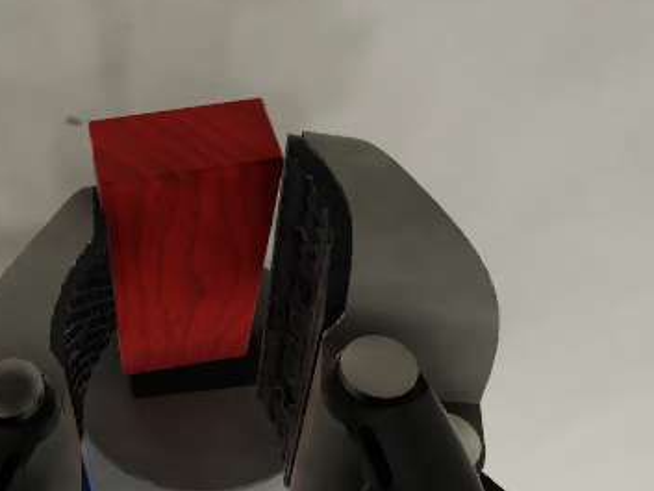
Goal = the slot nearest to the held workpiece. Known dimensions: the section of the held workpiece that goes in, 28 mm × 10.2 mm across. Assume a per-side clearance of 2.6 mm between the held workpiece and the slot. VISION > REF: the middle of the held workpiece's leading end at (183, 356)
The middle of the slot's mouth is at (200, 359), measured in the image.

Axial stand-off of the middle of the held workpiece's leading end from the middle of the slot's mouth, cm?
0.20 cm
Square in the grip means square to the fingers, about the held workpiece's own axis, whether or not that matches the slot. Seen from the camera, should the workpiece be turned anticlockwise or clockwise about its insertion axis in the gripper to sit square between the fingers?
Clockwise
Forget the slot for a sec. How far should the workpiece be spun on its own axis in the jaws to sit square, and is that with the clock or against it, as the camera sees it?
12 degrees with the clock
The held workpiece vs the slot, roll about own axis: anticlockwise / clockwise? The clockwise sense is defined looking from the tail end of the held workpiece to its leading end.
anticlockwise
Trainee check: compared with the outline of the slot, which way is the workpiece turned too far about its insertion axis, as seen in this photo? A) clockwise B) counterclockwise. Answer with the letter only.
B
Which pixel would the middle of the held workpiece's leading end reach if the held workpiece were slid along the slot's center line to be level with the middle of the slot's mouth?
(183, 360)
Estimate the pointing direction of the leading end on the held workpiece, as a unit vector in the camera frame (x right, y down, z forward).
[0.02, 0.56, 0.83]
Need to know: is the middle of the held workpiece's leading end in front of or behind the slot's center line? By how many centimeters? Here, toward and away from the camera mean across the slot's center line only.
in front, 0.05 cm
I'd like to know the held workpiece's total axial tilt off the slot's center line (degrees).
1 degree
